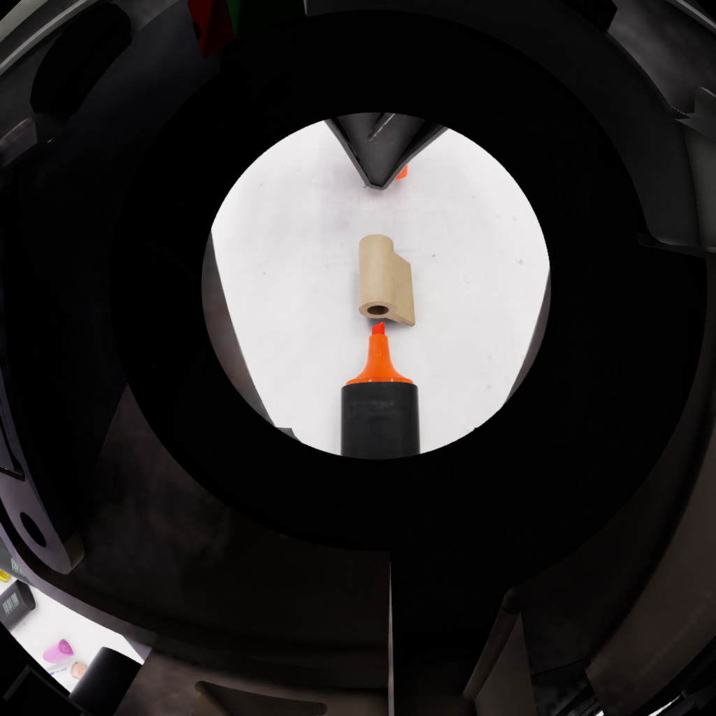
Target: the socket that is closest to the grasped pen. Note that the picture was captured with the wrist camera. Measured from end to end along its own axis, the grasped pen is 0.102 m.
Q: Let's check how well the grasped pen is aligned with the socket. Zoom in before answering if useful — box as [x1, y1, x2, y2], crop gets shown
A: [280, 230, 440, 390]
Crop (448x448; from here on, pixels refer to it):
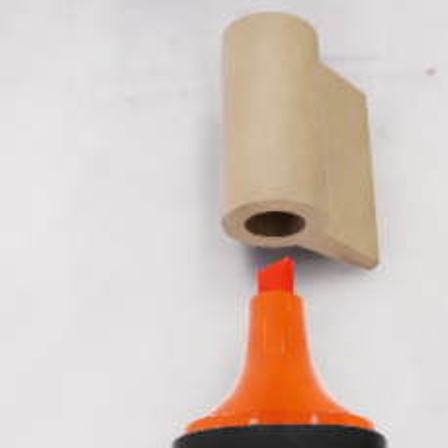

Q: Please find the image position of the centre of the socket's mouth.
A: [275, 224]

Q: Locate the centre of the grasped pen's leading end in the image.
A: [276, 261]

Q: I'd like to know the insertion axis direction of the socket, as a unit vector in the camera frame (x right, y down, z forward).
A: [0.00, -0.95, 0.32]

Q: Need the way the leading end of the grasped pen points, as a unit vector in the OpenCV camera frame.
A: [0.01, -0.91, 0.42]

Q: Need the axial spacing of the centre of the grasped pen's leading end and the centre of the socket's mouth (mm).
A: 9.0 mm

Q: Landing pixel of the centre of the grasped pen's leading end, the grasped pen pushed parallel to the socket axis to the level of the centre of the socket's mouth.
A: [275, 204]

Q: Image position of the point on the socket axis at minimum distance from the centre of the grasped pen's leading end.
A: [276, 278]

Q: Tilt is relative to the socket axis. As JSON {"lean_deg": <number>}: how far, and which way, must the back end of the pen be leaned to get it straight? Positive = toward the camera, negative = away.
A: {"lean_deg": -6}

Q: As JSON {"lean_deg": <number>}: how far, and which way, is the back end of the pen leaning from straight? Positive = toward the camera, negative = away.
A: {"lean_deg": 6}

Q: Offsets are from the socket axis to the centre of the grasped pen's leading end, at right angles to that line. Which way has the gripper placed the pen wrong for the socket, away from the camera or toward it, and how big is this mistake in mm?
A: Toward the camera, 6.4 mm.
